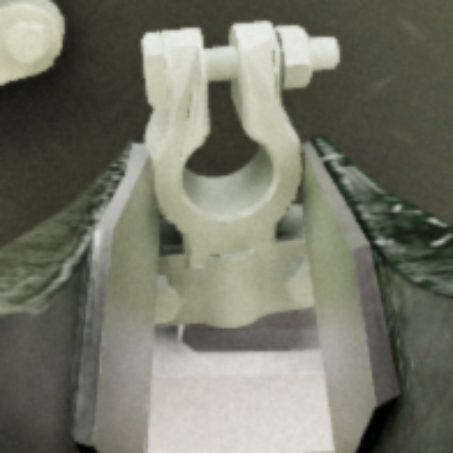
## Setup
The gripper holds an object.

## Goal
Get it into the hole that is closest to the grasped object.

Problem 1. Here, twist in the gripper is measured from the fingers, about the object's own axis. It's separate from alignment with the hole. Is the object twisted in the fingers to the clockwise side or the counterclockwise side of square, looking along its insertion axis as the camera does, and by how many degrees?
the counterclockwise side, 7 degrees

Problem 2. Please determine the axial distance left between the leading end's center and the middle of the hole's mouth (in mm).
5

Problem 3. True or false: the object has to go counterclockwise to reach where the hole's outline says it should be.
False.

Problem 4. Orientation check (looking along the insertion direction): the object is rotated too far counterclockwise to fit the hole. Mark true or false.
True

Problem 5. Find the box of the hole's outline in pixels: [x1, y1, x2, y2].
[178, 280, 407, 352]

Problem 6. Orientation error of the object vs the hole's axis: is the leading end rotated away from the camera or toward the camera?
Toward

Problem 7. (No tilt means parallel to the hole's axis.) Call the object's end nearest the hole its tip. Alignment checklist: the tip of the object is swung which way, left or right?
right

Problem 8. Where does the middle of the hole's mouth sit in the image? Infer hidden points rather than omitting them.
[291, 316]

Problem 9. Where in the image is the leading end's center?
[229, 303]

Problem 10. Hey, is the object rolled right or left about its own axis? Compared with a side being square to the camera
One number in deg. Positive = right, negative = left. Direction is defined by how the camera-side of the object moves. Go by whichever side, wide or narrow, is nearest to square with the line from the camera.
7

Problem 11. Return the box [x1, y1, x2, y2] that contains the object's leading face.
[137, 268, 324, 330]

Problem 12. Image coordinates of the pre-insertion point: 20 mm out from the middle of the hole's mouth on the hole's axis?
[302, 257]

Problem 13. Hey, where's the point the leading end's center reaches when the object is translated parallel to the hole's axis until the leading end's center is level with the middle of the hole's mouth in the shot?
[228, 316]

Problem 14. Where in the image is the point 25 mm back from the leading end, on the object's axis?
[225, 207]
